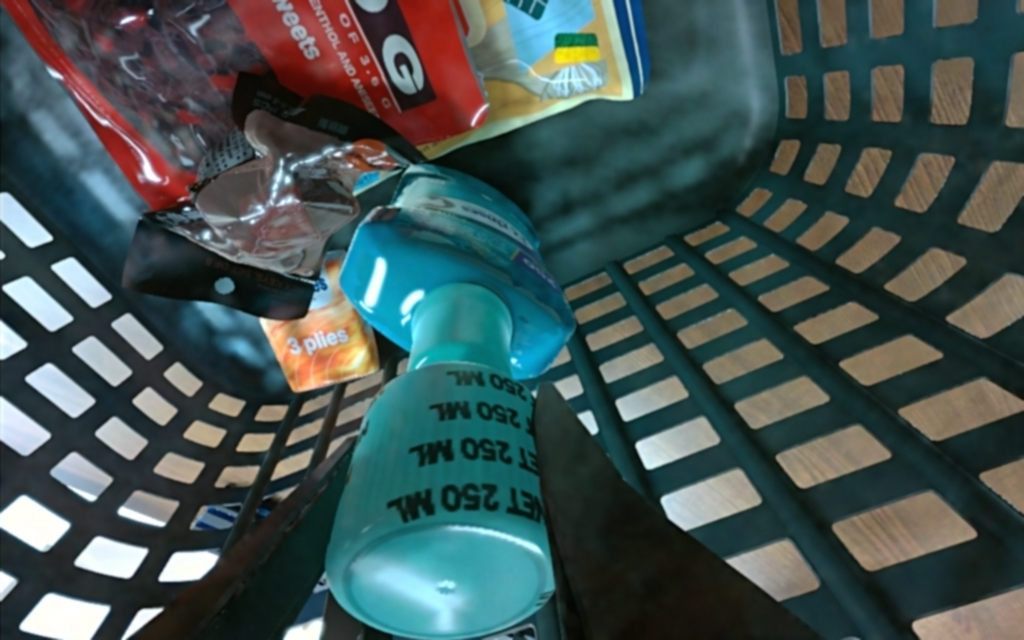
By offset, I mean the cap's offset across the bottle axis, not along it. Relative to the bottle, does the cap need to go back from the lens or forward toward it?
Back from the lens, 3 mm.
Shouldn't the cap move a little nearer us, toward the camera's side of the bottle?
No
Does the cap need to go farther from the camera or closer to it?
Farther from the camera, by 3 mm.
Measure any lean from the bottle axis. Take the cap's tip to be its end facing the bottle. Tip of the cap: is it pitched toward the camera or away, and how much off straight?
Toward, 2°
